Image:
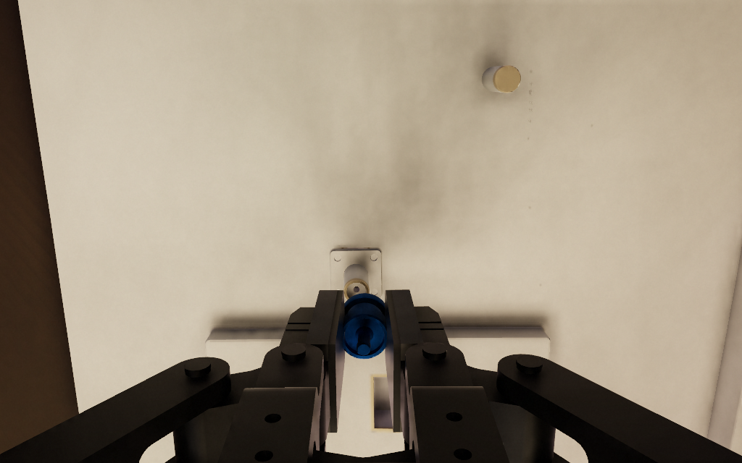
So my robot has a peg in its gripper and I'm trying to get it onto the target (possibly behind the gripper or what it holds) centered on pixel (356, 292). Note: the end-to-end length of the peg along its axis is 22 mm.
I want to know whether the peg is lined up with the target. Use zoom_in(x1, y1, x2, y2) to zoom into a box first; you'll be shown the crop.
zoom_in(310, 270, 410, 370)
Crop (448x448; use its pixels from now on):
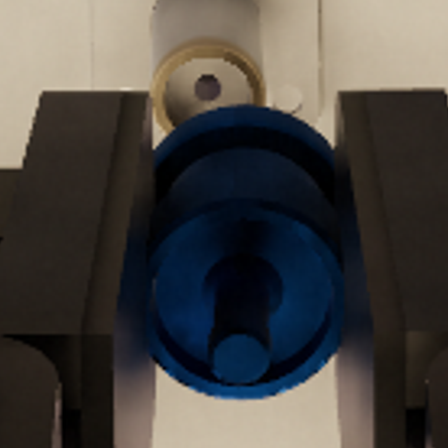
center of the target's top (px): (206, 99)
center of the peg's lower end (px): (245, 198)
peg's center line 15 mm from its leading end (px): (243, 302)
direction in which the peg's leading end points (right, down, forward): [0.00, -0.28, 0.96]
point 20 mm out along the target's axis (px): (202, 217)
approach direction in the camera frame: [-0.01, -0.26, 0.97]
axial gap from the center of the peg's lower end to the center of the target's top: 9.5 mm
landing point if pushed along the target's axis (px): (245, 143)
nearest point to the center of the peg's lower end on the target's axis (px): (204, 152)

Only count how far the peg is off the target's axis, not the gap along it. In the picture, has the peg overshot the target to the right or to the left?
It has overshot to the right.

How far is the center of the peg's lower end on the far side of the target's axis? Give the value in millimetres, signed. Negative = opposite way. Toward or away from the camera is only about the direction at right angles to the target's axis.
3.2

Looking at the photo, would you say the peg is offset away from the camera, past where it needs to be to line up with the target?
Yes

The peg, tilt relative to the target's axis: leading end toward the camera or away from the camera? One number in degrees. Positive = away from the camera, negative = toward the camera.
-1
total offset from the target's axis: 4.2 mm
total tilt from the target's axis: 1 degree
